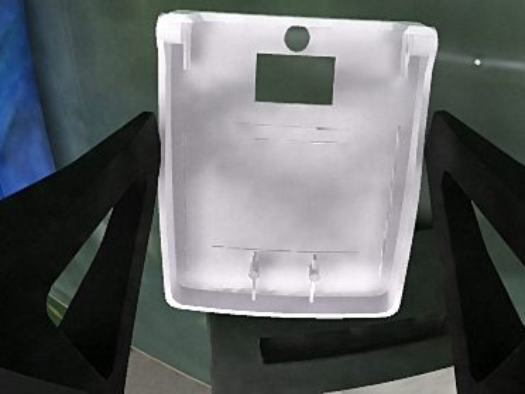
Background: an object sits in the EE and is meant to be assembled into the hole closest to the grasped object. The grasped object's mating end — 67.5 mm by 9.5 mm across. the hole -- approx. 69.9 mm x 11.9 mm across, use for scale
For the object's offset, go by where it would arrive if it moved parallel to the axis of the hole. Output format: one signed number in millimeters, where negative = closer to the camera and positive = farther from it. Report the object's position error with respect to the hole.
-11.6
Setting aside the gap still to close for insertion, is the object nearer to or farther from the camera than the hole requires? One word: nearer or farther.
nearer
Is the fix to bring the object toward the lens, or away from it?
Away from the lens, 11.6 mm.
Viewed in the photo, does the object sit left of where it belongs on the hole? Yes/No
Yes
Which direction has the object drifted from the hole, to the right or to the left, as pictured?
It has drifted to the left.
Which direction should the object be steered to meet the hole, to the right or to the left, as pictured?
It should be steered to the right.
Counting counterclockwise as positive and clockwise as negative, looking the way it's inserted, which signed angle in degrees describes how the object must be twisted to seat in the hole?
10°
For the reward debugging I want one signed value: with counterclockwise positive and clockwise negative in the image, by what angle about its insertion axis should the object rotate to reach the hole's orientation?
10°
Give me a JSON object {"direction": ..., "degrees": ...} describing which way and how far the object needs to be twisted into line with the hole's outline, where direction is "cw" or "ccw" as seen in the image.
{"direction": "ccw", "degrees": 10}
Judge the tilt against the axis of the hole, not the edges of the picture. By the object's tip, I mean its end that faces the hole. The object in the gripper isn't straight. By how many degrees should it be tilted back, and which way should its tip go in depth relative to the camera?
6°, tip away from the camera
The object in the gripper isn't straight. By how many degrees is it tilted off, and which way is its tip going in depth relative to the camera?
6°, tip toward the camera
